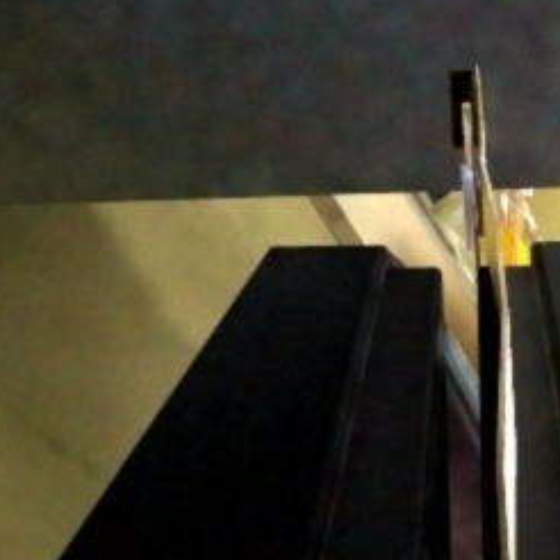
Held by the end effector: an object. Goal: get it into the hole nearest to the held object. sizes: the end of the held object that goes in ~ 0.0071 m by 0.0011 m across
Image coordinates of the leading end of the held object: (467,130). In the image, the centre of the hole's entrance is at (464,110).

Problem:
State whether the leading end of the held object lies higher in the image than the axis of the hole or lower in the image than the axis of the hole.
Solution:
Lower
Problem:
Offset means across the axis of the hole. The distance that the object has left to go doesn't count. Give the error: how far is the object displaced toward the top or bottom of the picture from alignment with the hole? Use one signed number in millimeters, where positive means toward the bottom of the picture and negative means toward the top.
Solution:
+2.0 mm
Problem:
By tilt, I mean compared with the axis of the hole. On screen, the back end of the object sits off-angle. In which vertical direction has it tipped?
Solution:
Up
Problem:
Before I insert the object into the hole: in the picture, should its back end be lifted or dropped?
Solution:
Dropped
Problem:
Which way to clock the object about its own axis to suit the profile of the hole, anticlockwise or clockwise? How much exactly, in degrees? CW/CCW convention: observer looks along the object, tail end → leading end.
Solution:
2° clockwise
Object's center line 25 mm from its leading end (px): (471,172)
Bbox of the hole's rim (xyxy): [450, 73, 477, 146]
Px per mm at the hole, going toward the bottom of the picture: 7.8
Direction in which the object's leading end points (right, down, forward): [-0.04, -0.37, 0.93]
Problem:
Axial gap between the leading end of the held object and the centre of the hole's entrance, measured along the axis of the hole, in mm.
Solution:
Can't tell exactly from nearly end-on: probably 0 to 14 mm. A side view would help.
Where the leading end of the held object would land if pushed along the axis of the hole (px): (467,125)
